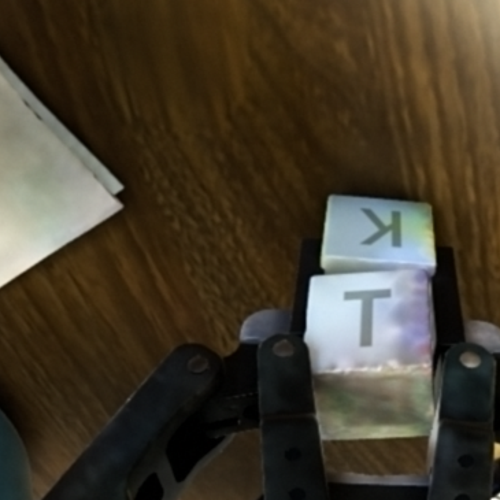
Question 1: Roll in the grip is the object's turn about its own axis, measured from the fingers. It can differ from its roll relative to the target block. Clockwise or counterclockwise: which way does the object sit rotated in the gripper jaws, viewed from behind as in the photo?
Counterclockwise
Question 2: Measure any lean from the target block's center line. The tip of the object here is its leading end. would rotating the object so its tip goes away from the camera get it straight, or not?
yes
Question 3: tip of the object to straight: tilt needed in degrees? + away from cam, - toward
+4°
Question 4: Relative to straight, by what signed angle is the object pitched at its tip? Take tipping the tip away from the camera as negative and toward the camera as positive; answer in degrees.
+4°
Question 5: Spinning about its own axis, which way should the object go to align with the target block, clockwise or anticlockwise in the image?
It should go clockwise.
